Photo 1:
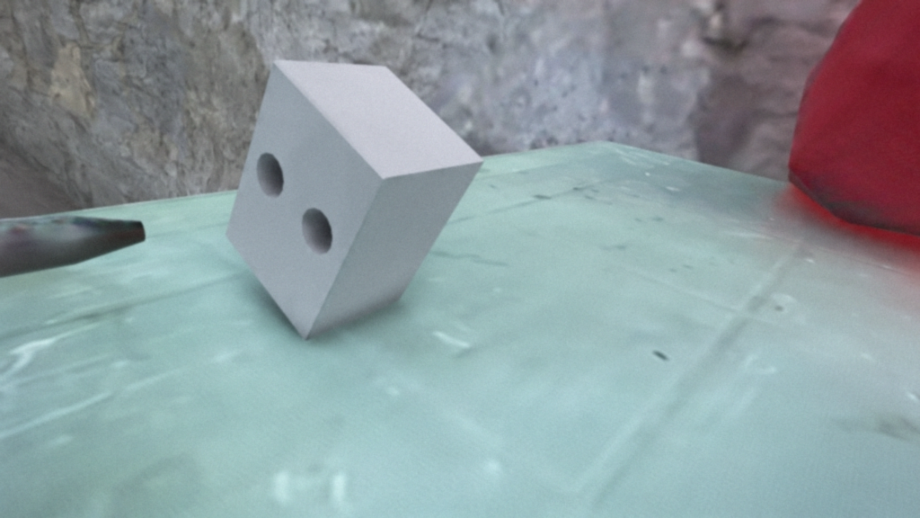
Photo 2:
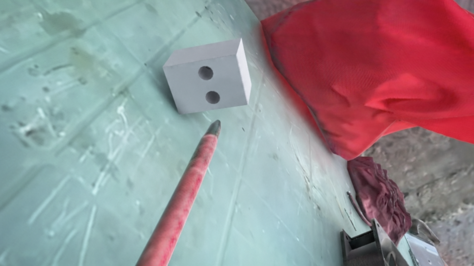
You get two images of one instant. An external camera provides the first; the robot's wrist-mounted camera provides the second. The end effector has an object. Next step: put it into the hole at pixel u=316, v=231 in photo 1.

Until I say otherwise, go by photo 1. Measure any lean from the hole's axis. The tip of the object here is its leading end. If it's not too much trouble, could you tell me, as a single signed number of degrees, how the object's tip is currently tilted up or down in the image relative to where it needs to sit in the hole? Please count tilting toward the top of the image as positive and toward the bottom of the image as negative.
-5°
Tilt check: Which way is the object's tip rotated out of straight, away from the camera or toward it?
The tip is rotated 5° toward the camera.
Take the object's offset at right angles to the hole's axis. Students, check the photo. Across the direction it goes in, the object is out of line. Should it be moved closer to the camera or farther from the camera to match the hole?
Farther
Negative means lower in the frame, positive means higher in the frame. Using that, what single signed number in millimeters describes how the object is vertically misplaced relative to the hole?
+5.9 mm
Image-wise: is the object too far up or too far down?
Too far up
